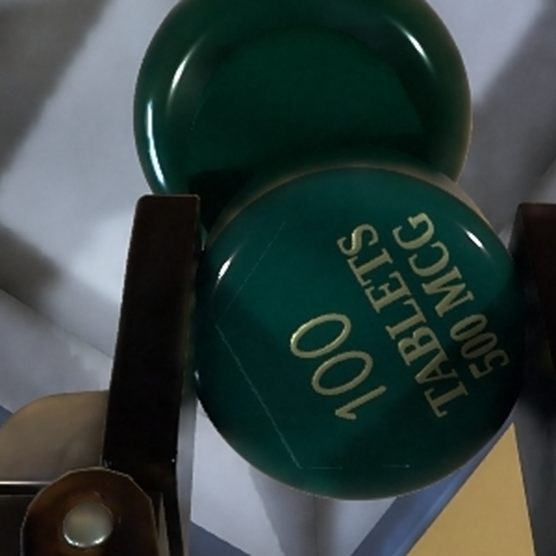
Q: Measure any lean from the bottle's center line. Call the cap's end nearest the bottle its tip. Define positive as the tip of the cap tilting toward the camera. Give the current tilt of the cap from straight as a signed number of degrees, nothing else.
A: -4
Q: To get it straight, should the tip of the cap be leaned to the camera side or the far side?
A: Lean it 4° to the camera side.
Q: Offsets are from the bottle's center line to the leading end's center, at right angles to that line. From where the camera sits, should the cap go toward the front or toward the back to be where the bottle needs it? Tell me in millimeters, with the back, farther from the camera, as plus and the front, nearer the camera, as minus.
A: -17.0 mm
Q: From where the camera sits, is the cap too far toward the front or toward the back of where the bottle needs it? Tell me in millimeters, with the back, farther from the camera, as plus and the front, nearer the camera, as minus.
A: +17.0 mm
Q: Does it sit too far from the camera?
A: Yes.
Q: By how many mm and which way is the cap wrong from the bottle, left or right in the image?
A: 3.1 mm right
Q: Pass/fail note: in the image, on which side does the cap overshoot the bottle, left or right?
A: Right
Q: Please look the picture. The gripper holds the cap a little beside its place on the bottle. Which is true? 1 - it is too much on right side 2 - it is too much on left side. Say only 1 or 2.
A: 1
